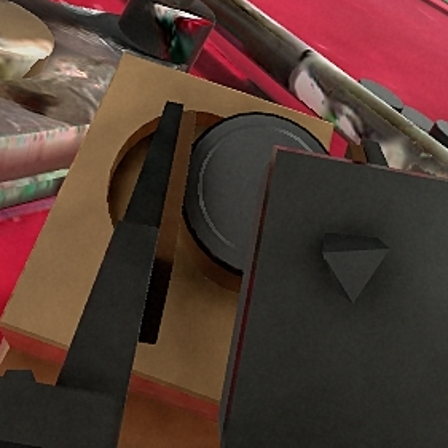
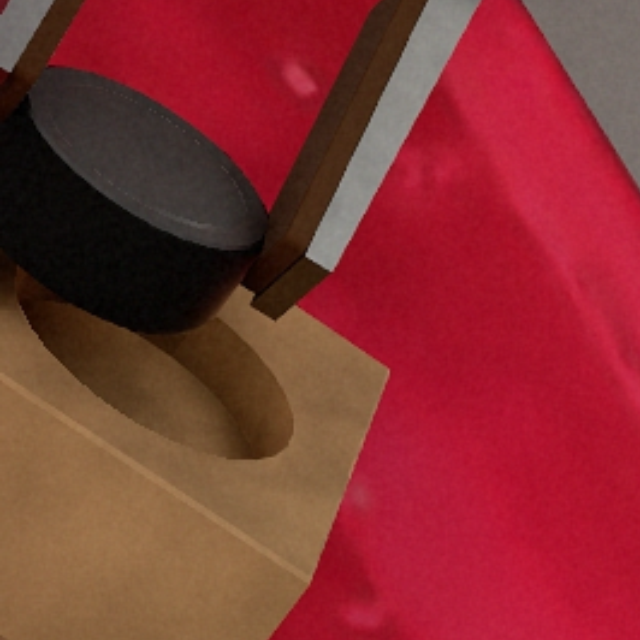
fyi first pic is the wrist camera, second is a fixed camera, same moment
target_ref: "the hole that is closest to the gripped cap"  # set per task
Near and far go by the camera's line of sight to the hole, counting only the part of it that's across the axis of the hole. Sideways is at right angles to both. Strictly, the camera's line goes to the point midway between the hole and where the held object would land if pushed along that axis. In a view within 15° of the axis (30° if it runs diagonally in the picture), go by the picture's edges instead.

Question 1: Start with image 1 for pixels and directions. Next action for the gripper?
Move the gripped cap 14.3 mm to the left. Then slide it straight in.
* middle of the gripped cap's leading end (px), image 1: (251, 211)
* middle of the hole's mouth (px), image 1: (192, 188)
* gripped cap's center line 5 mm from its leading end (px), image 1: (255, 203)
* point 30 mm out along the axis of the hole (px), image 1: (209, 136)
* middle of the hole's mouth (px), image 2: (157, 351)
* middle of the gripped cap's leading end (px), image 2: (88, 244)
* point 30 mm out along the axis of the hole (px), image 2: (294, 158)
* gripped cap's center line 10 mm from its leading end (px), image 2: (132, 180)
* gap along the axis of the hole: 5.5 mm
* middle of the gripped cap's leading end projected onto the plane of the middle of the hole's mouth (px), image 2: (64, 278)
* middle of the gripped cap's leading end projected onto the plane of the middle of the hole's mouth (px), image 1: (247, 219)

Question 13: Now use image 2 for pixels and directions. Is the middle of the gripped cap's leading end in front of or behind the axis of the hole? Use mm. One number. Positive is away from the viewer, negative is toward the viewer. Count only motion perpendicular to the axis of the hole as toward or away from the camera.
2.4
